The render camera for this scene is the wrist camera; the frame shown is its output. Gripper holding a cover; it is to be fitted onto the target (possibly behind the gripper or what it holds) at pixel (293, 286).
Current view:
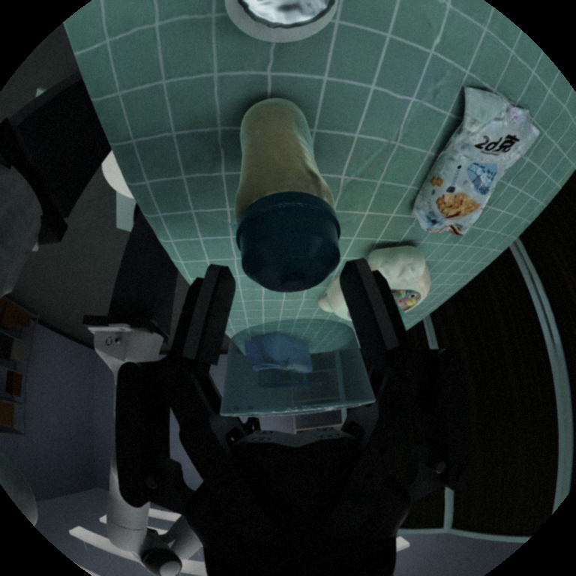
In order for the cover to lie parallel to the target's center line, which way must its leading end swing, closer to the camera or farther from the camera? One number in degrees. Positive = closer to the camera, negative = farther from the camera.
4

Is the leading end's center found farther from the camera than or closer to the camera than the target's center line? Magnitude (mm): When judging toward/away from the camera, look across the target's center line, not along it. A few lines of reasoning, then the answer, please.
Leading end at [292, 344], target at [293, 286]
Gap along the axis ≈ 23.4 mm
Pushed straight on, it lands at [287, 289]
Its miss has a component of 2.7 px farther from the camera
Scale that way ≈ 1.09 px/mm
Offset = 2.7 / 1.09 = 2.5 mm
Final answer: 2.5 mm farther

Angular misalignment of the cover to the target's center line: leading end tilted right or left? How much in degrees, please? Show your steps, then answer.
Leading end at [292, 344]
20 mm back along its center line: [296, 395]
If it were straight, that would be at [296, 396]
The difference has a component of 0.2 px right
At about 2.78 px/mm, that's 0.2 / 2.78 = 0.1 mm
Its back end leans asin(0.1 / 20) = 0° that way
Final answer: 0°

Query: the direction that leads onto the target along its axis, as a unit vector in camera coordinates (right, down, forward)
[-0.08, -0.89, 0.45]

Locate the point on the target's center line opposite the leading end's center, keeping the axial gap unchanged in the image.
[298, 341]

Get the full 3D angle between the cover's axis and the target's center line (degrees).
4
